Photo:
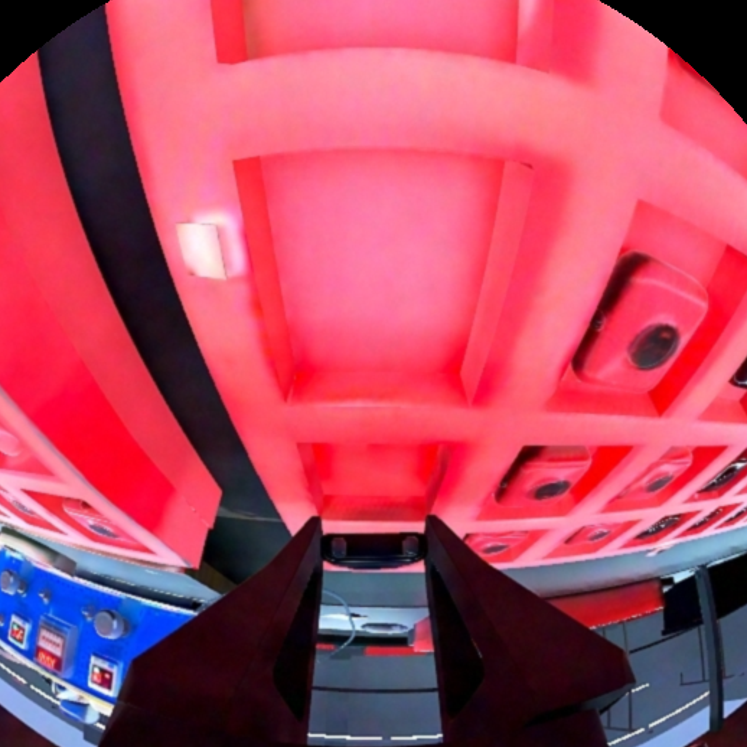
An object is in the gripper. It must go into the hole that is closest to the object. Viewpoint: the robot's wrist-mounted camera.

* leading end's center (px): (373, 539)
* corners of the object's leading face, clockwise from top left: (316, 532), (431, 530), (413, 544), (330, 545)
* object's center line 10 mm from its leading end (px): (373, 567)
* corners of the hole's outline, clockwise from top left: (294, 440), (457, 443), (427, 521), (319, 519)
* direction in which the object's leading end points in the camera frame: [0.00, -0.92, 0.38]
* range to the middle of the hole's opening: 12.8 cm
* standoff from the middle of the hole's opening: 17.7 mm
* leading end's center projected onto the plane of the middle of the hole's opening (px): (373, 495)

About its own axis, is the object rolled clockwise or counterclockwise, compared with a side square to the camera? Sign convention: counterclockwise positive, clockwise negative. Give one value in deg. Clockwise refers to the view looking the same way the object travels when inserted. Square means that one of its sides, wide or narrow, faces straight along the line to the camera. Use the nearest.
-1

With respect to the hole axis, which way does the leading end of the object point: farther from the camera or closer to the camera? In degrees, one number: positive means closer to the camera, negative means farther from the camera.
13

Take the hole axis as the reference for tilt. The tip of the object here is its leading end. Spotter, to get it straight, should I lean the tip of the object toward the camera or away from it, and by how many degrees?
Away from the camera, 13°

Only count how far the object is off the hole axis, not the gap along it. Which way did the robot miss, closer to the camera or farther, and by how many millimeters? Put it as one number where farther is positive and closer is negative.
+4.6 mm

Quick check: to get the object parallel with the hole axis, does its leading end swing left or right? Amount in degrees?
right, 2 degrees

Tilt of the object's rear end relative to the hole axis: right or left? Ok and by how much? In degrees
right, 2 degrees
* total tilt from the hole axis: 13 degrees
